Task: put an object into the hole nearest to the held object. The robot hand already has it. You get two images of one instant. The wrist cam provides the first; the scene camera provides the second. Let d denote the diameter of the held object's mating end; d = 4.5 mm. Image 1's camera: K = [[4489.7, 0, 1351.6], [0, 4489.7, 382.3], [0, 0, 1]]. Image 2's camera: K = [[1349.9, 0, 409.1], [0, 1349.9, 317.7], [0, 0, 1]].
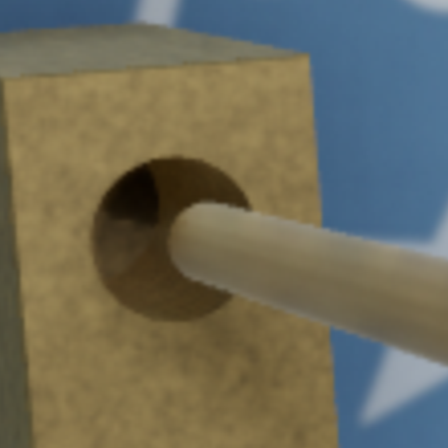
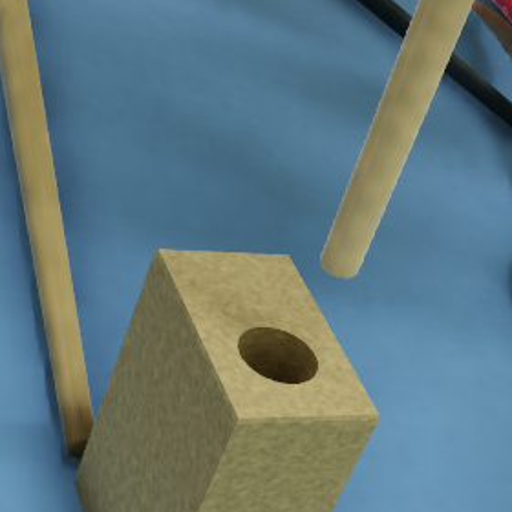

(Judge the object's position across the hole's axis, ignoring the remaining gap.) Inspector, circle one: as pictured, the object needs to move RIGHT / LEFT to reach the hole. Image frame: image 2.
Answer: Left

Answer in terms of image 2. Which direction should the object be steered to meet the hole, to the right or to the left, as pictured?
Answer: It should be steered to the left.

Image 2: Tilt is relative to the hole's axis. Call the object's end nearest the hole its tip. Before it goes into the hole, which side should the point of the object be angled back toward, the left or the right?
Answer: It should be angled back toward the left.
